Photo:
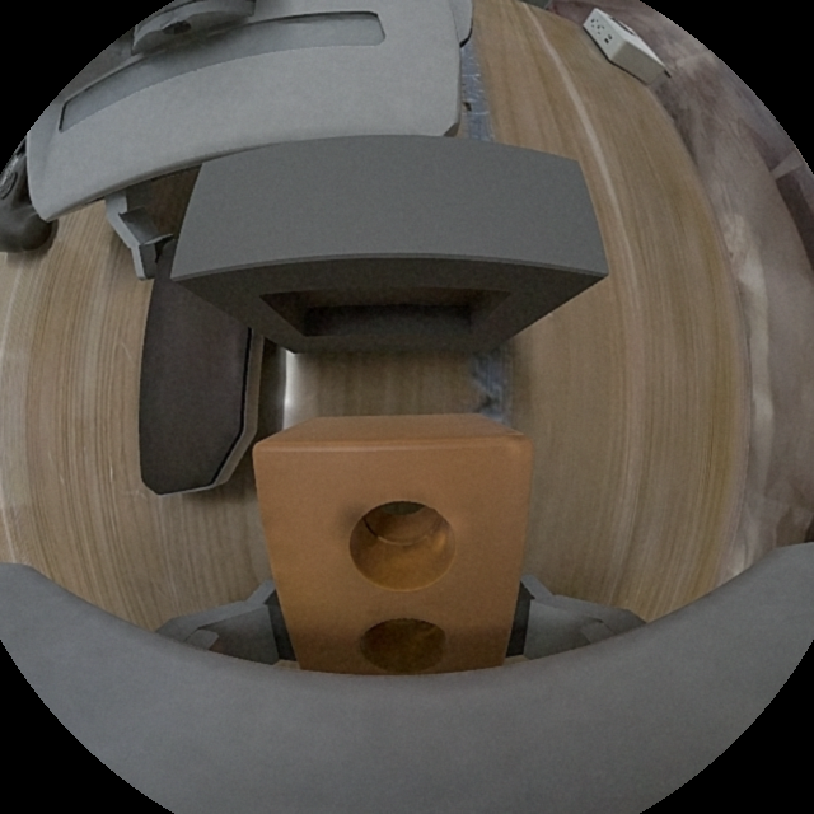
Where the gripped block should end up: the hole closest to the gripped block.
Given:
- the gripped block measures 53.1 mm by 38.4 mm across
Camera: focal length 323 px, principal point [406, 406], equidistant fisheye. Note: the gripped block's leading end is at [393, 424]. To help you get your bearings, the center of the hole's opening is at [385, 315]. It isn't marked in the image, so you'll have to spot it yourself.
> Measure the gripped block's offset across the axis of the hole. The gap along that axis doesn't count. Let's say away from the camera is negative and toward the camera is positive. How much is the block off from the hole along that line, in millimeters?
+8.6 mm
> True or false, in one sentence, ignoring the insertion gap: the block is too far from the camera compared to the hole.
False, it is not too far from the camera.
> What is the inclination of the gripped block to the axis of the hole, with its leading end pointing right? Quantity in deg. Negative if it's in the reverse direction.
-0.9
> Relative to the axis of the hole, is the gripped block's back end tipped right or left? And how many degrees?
Right, 0.9°
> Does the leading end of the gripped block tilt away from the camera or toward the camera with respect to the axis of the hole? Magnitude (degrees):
Toward, 6.4°
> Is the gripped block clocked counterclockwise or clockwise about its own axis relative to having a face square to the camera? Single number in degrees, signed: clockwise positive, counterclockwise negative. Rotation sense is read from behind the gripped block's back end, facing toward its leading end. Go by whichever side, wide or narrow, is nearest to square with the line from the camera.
-1.3
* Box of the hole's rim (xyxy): [256, 291, 513, 336]
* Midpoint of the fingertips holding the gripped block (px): [399, 604]
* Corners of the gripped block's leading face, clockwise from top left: [249, 442], [306, 416], [483, 412], [536, 435]
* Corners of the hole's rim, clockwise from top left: [256, 294], [513, 291], [470, 334], [304, 336]
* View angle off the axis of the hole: 72.7°
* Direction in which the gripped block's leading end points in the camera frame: [-0.02, -1.00, -0.09]
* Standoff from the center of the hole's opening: 28.4 mm
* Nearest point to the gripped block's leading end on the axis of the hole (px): [386, 423]
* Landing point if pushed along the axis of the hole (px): [392, 305]
